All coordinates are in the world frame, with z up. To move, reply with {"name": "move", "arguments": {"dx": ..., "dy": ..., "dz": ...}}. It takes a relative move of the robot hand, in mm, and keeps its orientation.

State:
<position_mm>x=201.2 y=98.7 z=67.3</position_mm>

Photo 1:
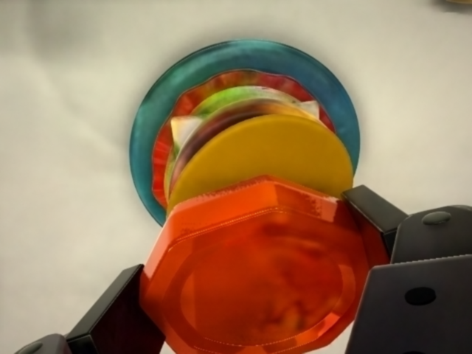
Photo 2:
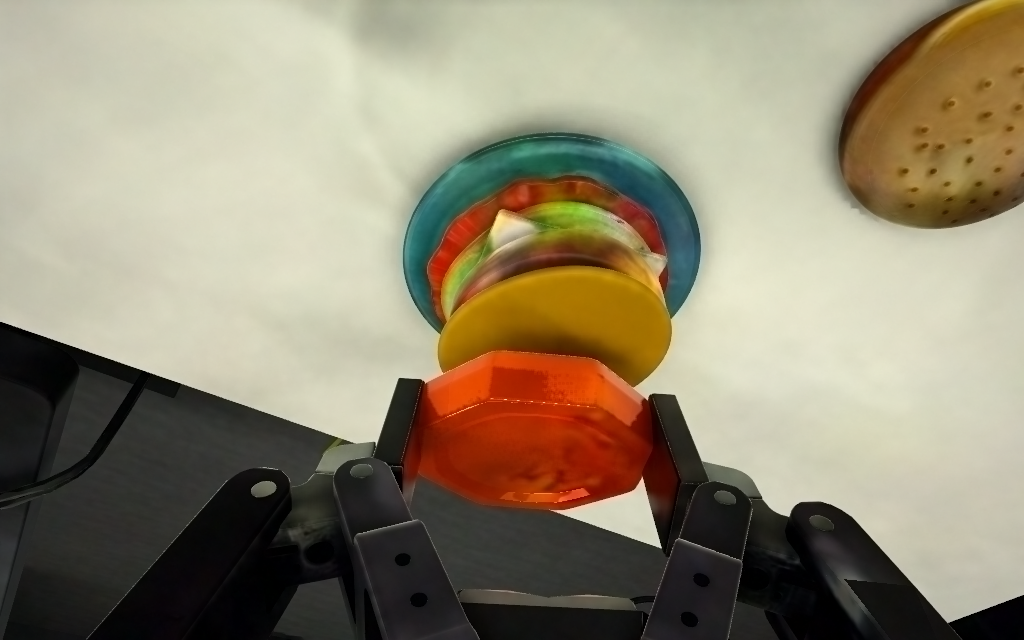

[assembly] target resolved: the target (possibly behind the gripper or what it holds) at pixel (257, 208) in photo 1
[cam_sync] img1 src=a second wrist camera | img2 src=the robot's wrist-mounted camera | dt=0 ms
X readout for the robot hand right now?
201.2
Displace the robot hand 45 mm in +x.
{"name": "move", "arguments": {"dx": 45.0, "dy": 0.0, "dz": 0.0}}
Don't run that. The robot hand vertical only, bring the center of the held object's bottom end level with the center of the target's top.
{"name": "move", "arguments": {"dx": 0.0, "dy": 0.0, "dz": -21.0}}
